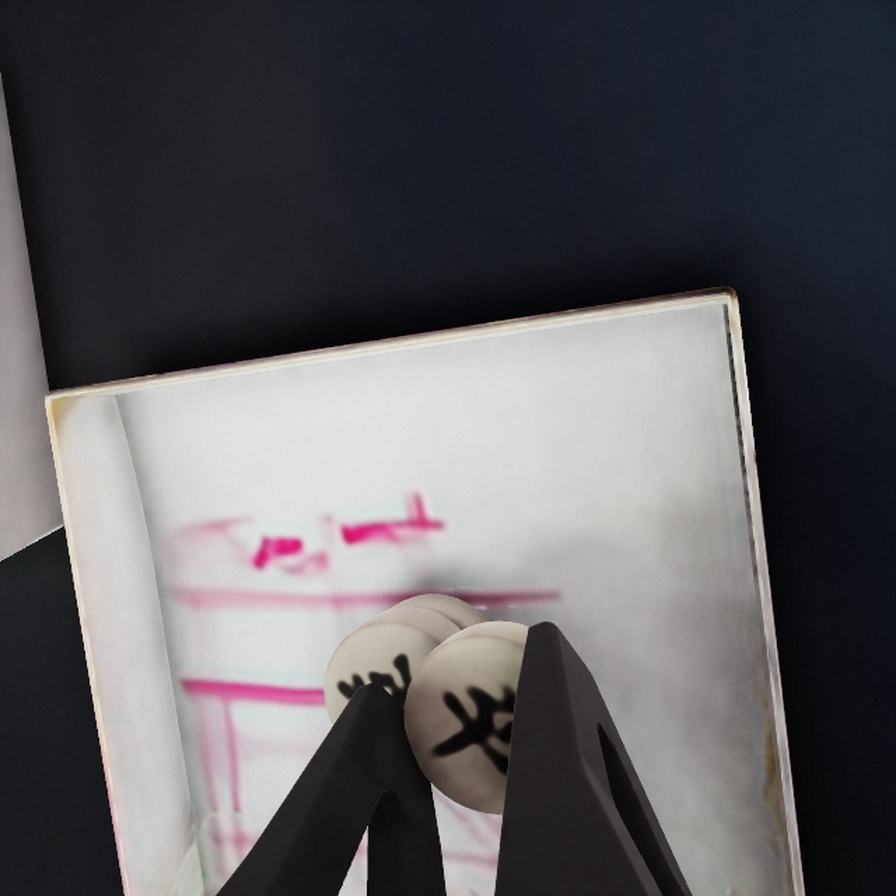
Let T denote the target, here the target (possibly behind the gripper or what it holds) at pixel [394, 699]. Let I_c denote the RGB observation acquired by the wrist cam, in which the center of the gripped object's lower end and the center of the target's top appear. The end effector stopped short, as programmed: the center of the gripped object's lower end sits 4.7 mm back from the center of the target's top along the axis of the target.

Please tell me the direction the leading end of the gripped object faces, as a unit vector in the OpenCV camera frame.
[0.31, -0.04, 0.95]

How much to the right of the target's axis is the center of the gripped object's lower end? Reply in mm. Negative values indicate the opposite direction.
20.1

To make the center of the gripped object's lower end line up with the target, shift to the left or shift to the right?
left

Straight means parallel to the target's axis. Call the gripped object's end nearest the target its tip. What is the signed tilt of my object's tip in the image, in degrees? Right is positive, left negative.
2°

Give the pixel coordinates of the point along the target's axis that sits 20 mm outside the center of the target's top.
(346, 749)

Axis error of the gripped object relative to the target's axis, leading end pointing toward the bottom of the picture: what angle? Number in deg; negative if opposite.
3

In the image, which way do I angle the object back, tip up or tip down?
Tip up

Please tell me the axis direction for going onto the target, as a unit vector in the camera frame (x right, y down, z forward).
[0.29, -0.10, 0.95]

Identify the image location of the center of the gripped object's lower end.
(505, 704)

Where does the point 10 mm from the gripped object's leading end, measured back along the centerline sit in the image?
(488, 725)

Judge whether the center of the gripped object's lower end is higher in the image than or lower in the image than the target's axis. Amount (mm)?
3.3 mm higher

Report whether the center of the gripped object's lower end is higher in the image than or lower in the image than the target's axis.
higher

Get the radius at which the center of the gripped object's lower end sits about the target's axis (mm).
20.4
